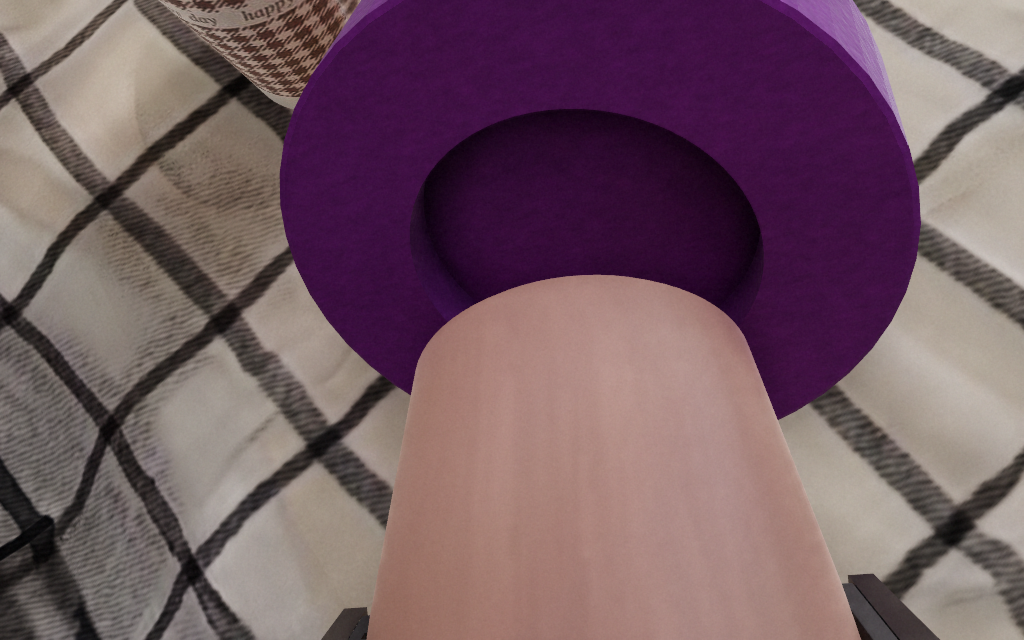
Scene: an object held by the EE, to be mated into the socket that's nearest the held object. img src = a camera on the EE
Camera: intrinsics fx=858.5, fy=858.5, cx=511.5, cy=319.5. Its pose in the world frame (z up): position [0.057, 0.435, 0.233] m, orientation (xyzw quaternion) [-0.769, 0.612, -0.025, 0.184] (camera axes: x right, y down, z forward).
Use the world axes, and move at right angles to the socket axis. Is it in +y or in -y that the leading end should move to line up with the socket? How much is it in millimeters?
1.6 mm +y
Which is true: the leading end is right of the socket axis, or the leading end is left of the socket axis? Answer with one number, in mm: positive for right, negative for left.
2.9
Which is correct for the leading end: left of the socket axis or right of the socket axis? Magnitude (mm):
2.9 mm right
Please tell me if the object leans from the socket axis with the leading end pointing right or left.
left
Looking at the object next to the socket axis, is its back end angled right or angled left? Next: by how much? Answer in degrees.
11° right
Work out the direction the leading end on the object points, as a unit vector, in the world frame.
[0.88, 0.32, -0.34]
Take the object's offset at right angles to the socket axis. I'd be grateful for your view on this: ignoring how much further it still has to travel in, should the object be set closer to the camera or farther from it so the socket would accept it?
closer
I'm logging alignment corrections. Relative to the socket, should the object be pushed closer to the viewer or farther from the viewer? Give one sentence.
It should be pushed closer to the viewer.
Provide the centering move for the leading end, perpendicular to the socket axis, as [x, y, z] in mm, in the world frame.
[6.4, 1.6, 12.4]
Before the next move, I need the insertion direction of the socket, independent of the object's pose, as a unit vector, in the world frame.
[0.87, 0.15, -0.47]
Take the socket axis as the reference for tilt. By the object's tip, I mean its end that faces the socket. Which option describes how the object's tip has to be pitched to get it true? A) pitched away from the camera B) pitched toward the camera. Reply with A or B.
A
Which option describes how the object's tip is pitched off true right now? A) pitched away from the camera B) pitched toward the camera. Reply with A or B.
B
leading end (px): [581, 377]
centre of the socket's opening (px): [581, 265]
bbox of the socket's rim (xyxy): [410, 109, 762, 382]
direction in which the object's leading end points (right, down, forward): [-0.03, -0.78, 0.63]
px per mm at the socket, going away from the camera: 4.3
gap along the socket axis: 14.3 mm
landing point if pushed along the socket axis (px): [589, 321]
